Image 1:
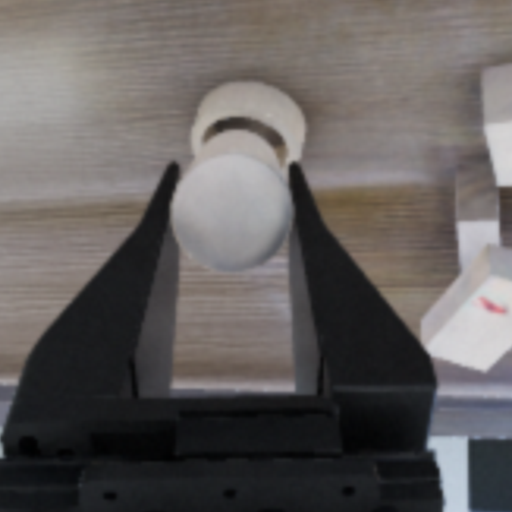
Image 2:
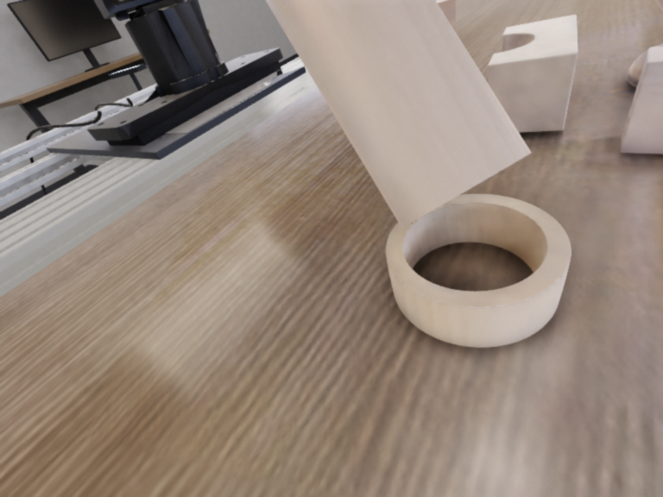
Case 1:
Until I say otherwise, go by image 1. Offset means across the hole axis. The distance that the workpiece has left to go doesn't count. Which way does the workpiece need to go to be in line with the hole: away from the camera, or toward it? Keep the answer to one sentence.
It needs to go away from the camera.
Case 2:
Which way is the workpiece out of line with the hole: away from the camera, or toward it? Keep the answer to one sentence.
It is out of line toward the camera.
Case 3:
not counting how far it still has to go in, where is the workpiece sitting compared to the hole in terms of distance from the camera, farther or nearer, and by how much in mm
nearer, 1.7 mm
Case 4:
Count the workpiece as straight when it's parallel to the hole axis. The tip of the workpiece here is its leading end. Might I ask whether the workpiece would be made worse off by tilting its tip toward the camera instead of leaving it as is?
No
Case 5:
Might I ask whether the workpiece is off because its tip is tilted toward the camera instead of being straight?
No
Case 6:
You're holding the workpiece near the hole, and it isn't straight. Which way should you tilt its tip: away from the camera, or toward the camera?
toward
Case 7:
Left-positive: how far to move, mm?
-0.7 mm
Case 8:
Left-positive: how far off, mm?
0.7 mm
